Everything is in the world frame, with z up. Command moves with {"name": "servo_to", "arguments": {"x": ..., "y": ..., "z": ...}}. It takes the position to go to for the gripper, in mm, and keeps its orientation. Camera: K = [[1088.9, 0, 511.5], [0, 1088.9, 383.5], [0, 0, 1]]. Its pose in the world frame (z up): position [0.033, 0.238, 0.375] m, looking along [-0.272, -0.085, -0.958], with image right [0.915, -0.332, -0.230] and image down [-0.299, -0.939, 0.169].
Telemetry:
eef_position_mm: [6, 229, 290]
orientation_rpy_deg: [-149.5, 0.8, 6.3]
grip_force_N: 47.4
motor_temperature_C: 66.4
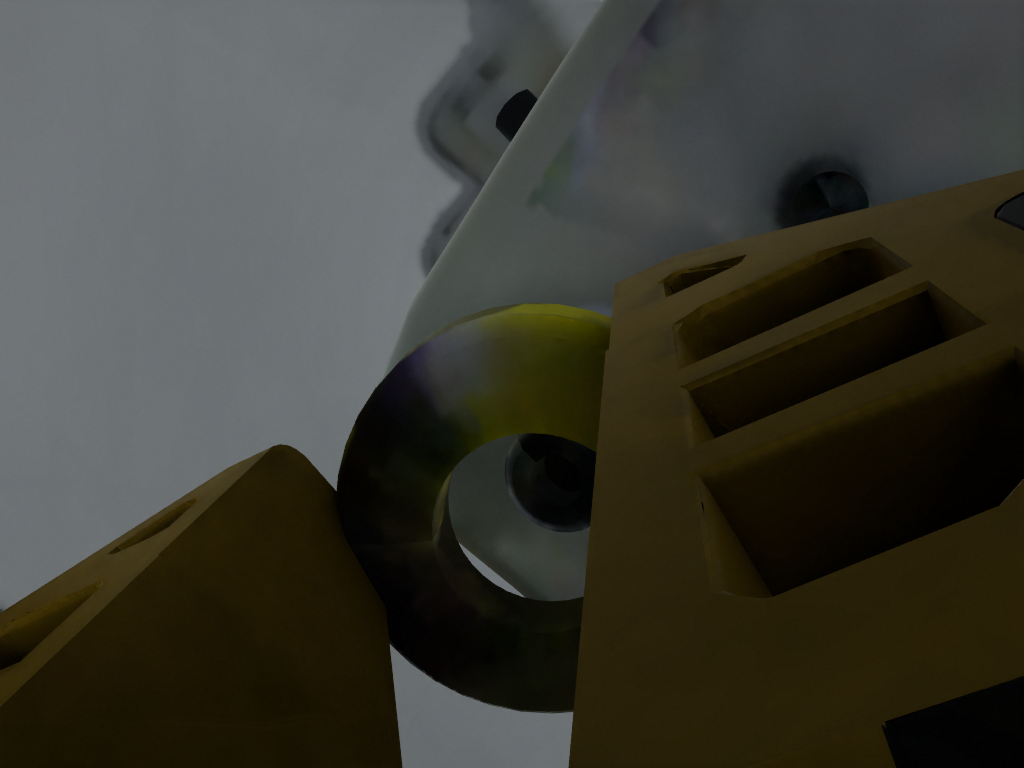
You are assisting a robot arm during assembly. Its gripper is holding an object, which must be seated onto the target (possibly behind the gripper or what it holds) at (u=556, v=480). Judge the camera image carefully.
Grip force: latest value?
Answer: 47.4 N
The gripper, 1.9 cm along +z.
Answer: {"name": "servo_to", "arguments": {"x": 6, "y": 229, "z": 309}}
